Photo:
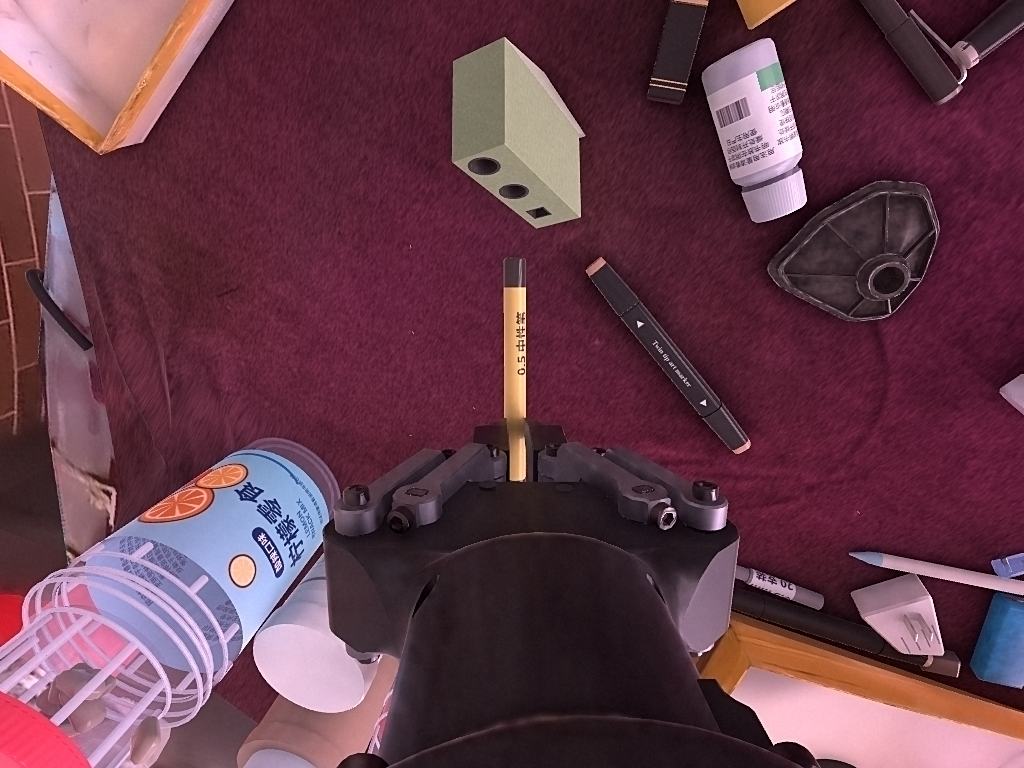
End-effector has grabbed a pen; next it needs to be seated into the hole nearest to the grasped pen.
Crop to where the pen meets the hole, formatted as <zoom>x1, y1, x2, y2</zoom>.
<zoom>420, 130, 660, 370</zoom>
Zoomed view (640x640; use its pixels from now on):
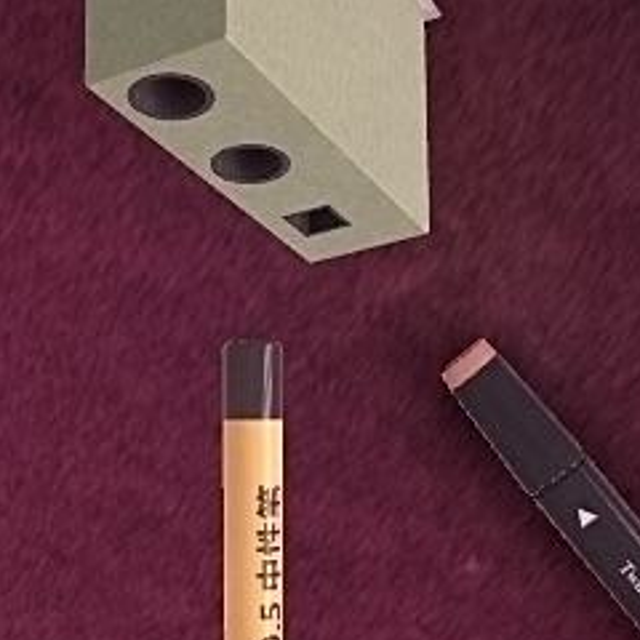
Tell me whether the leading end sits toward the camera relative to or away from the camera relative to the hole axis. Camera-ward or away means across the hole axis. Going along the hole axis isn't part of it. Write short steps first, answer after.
Leading end at [252, 340], hole at [250, 164]
Gap along the axis ≈ 31.9 mm
Pushed straight in, it lands at [251, 146]
Its miss has a component of 18.0 px toward the camera
Scale that way ≈ 3.18 px/mm
Offset = 18.0 / 3.18 = 5.7 mm
=> Toward
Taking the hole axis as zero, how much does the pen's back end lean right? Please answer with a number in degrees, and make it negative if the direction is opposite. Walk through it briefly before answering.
Leading end at [252, 340]
30 mm back along its center line: [253, 536]
If it were straight, that would be at [253, 531]
The difference has a component of 0.8 px left
At about 6.5 px/mm, that's 0.8 / 6.5 = 0.1 mm
Its back end leans asin(0.1 / 30) = 0° that way
=> 0
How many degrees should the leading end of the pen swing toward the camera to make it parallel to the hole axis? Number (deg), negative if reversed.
-18
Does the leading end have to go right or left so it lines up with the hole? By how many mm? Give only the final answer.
0.2 mm left
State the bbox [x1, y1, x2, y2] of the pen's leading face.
[223, 339, 282, 342]
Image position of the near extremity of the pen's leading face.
[252, 339]
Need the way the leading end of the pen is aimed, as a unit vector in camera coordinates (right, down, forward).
[0.00, -0.99, -0.17]
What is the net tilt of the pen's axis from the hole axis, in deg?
18
